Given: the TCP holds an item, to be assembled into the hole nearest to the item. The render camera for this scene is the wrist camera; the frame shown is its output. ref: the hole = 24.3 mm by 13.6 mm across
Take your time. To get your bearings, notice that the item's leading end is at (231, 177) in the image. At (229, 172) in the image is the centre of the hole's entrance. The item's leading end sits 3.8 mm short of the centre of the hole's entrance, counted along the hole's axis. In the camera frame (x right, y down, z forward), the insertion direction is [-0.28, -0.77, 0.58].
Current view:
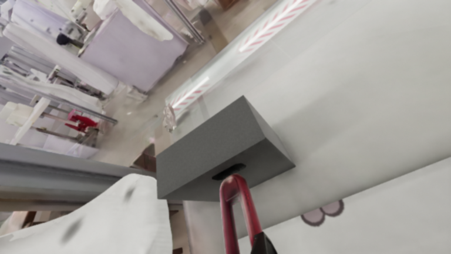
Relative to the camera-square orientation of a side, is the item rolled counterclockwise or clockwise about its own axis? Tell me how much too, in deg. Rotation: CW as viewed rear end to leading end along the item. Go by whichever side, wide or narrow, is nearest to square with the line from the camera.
counterclockwise, 32 degrees
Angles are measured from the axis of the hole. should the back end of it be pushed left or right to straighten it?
right
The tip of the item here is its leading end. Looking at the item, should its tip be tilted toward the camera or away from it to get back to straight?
toward
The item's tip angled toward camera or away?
away
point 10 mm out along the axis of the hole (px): (233, 186)
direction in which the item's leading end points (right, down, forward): [-0.13, -0.57, 0.81]
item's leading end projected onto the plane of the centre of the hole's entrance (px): (229, 172)
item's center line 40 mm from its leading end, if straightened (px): (254, 250)
